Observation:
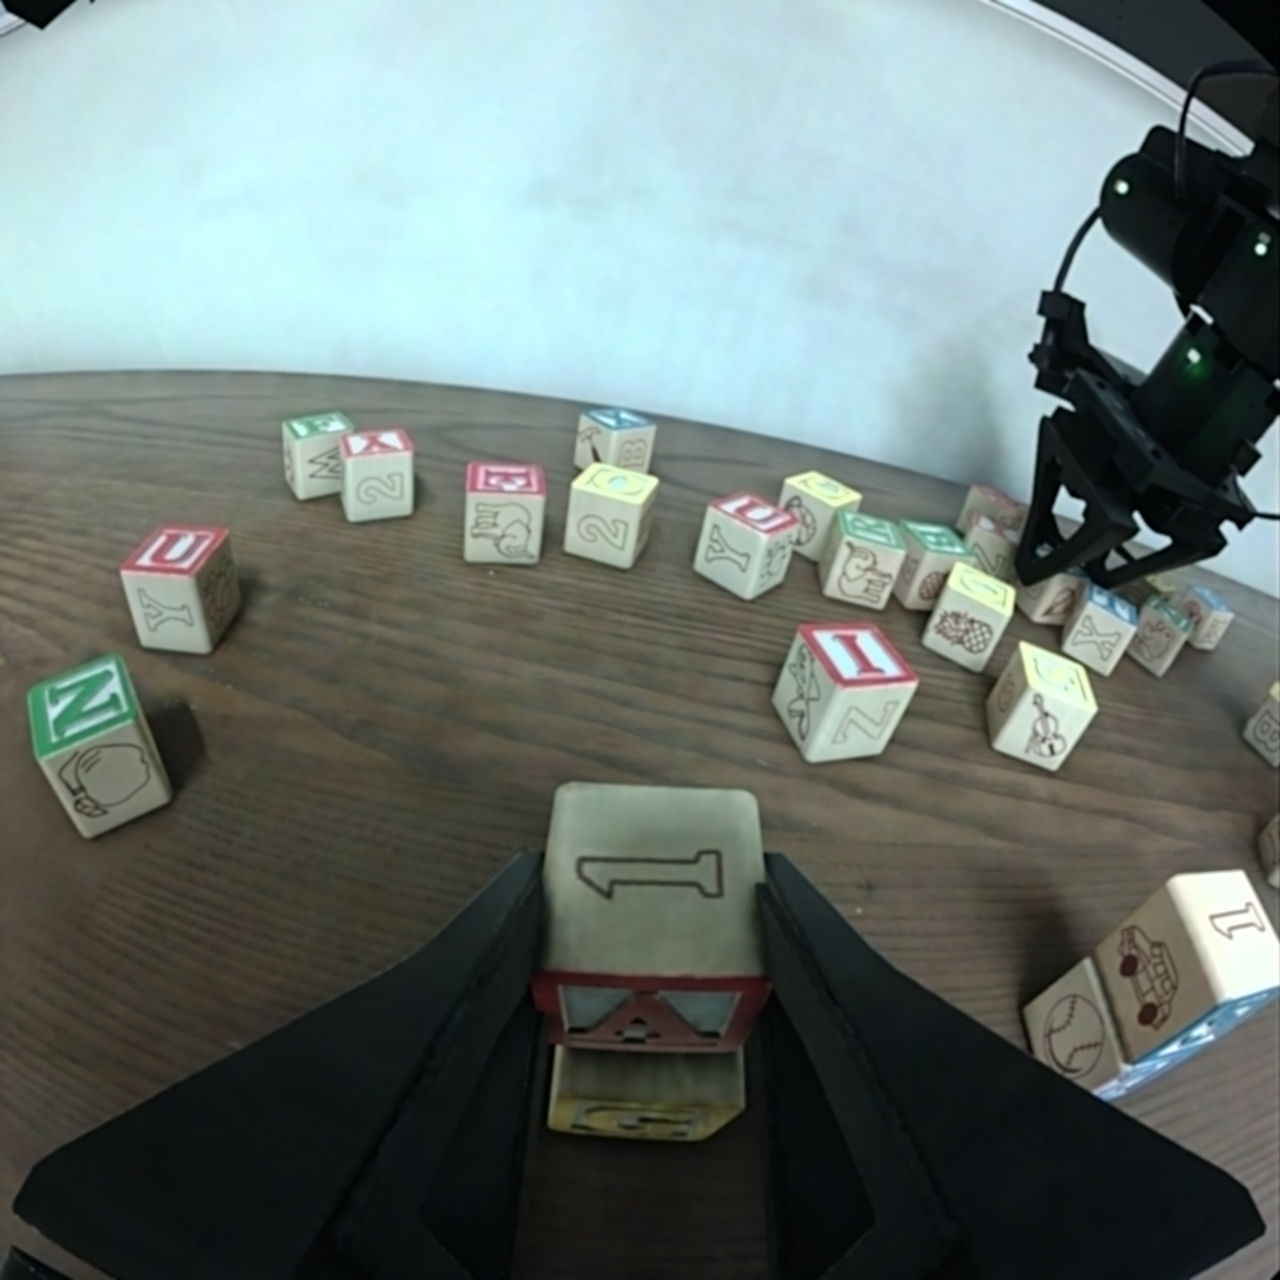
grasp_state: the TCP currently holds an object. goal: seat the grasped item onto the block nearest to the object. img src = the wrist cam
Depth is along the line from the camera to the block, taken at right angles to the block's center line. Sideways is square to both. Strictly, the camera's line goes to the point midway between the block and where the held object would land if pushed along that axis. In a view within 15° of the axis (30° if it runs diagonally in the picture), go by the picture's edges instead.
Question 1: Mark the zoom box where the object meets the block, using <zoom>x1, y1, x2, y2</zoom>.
<zoom>350, 770, 770, 1190</zoom>
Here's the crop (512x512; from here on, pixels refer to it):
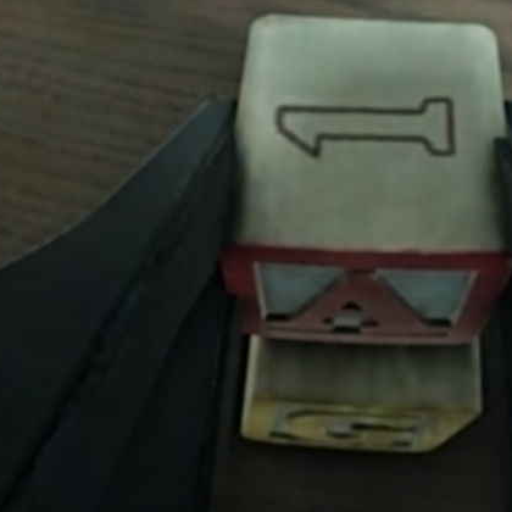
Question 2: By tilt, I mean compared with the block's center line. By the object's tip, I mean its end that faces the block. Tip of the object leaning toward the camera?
No
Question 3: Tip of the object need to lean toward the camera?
Yes
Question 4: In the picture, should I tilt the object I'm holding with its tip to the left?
Yes
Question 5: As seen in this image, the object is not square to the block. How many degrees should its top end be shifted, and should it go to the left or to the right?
7 degrees, to the right
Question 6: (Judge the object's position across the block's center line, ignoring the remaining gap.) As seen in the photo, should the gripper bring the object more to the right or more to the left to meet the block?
It should bring it more to the right.
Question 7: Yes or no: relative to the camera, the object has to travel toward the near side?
Yes
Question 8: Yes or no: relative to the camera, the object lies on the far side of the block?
Yes
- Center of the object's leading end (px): (360, 241)
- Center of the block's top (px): (375, 303)
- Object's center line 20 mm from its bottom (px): (367, 170)
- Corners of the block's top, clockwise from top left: (277, 195), (473, 215), (482, 412), (256, 398)
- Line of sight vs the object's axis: 25°
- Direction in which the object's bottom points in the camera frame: [-0.04, 0.80, 0.60]
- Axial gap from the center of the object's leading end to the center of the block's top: 4.1 mm
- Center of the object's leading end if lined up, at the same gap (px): (380, 292)
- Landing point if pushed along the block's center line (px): (355, 253)
